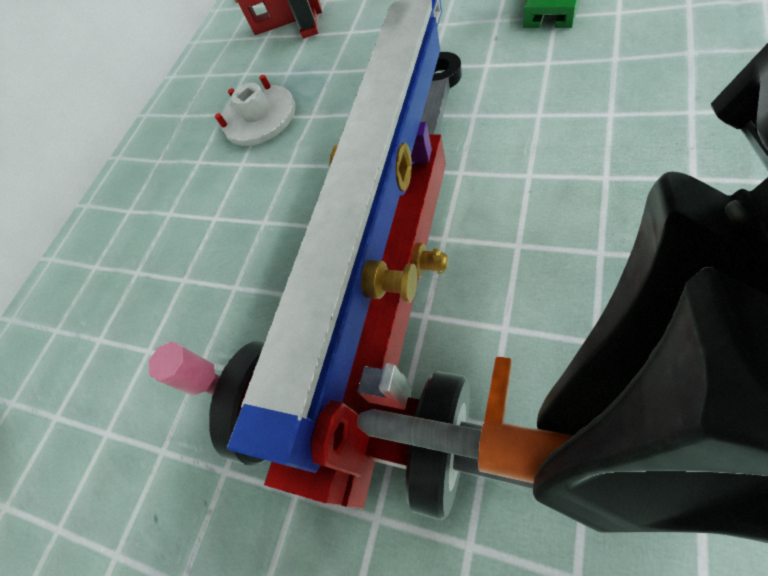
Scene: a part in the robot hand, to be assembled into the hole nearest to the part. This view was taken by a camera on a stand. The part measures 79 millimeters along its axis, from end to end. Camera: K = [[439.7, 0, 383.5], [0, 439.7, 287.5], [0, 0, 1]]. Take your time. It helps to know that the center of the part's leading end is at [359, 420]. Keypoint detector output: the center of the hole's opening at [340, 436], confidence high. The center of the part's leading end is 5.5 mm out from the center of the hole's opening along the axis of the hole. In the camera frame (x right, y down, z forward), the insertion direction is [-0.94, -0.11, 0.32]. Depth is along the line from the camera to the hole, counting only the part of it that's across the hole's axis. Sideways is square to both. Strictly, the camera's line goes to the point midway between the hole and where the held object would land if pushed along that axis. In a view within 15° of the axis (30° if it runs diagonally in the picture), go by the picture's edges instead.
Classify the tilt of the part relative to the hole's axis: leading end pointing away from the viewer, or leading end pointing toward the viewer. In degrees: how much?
2° away
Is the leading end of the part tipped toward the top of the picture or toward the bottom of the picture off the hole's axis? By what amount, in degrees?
1° down
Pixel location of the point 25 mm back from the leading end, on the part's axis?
[438, 435]
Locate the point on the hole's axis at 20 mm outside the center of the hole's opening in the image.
[401, 450]
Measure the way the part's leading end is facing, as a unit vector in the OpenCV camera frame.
[-0.94, -0.08, 0.34]
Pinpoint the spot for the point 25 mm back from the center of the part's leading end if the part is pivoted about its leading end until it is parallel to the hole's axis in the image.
[438, 437]
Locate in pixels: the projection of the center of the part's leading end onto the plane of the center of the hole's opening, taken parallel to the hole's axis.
[343, 416]
